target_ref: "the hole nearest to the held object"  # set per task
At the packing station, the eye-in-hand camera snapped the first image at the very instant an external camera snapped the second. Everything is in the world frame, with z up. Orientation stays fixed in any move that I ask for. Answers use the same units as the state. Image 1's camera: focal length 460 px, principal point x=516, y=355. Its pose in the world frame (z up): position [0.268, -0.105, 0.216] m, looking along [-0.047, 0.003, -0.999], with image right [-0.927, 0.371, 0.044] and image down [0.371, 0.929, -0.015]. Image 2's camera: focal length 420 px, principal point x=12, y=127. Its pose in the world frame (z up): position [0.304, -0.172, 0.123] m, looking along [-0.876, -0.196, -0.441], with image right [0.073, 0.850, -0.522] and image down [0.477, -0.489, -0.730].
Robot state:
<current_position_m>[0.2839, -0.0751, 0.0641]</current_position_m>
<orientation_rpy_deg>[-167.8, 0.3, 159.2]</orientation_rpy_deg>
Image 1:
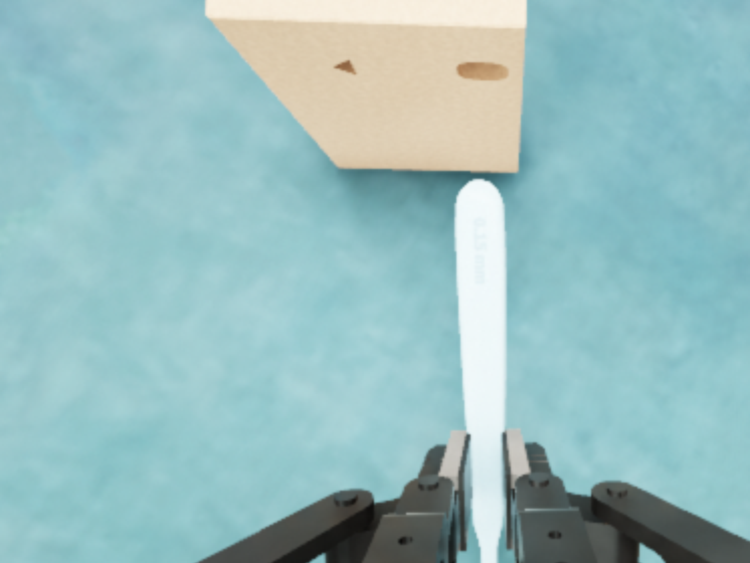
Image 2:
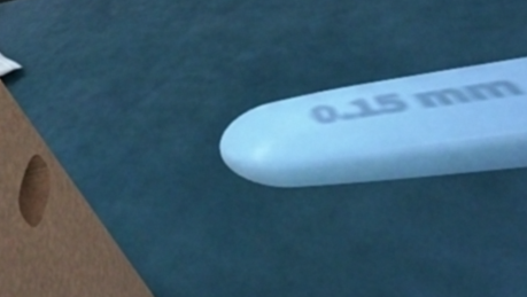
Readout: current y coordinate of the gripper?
-0.0751
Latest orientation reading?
[-167.8, 0.3, 159.2]
